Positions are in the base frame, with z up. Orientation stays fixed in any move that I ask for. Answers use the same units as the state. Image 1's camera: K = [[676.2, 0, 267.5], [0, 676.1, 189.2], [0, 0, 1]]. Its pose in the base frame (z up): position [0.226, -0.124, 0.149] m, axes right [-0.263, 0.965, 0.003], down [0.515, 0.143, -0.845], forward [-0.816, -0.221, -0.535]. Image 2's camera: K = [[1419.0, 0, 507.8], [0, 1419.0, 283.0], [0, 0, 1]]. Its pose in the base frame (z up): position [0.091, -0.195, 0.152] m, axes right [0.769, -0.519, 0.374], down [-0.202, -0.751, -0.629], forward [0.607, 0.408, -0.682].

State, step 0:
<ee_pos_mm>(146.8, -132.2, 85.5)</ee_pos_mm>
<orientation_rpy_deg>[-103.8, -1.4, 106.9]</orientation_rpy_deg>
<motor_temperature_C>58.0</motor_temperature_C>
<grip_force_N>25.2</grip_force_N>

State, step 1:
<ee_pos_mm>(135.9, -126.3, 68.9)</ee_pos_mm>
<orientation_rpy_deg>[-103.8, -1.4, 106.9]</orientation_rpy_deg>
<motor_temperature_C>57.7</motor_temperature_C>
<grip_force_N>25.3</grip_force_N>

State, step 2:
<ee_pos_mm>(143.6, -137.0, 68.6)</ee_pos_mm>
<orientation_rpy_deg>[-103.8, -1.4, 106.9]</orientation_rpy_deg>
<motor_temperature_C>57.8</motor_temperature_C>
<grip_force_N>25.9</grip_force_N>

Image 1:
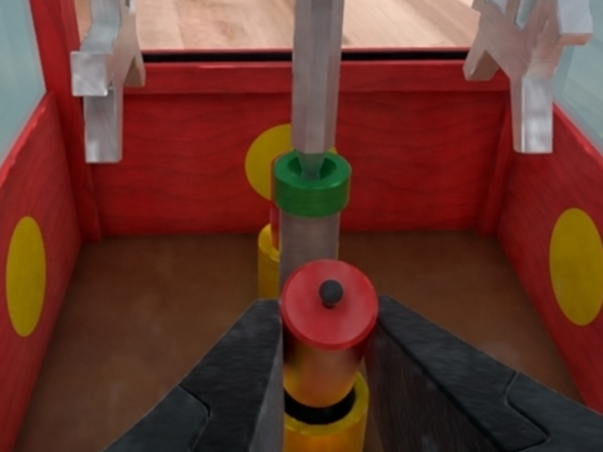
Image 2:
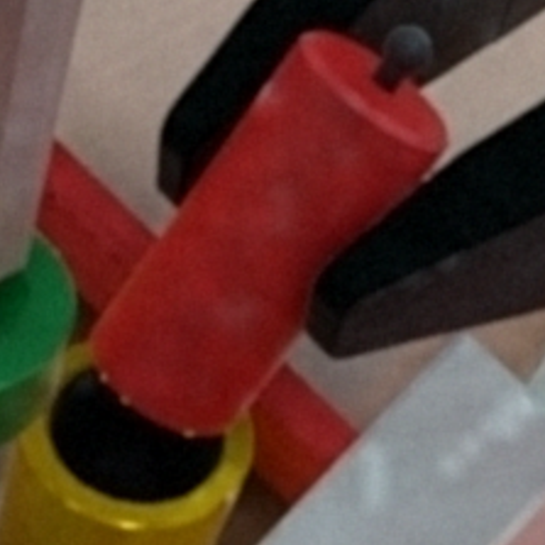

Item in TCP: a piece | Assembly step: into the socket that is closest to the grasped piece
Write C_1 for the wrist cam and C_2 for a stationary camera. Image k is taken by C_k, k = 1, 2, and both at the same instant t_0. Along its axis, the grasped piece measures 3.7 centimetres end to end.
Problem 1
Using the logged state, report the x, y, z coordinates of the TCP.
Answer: (143.6, -137.0, 68.6)
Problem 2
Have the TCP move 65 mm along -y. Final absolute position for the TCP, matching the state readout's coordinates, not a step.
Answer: (143.6, -202.0, 68.6)
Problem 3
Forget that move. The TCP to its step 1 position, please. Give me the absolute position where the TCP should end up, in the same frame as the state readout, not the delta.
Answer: (135.9, -126.3, 68.9)
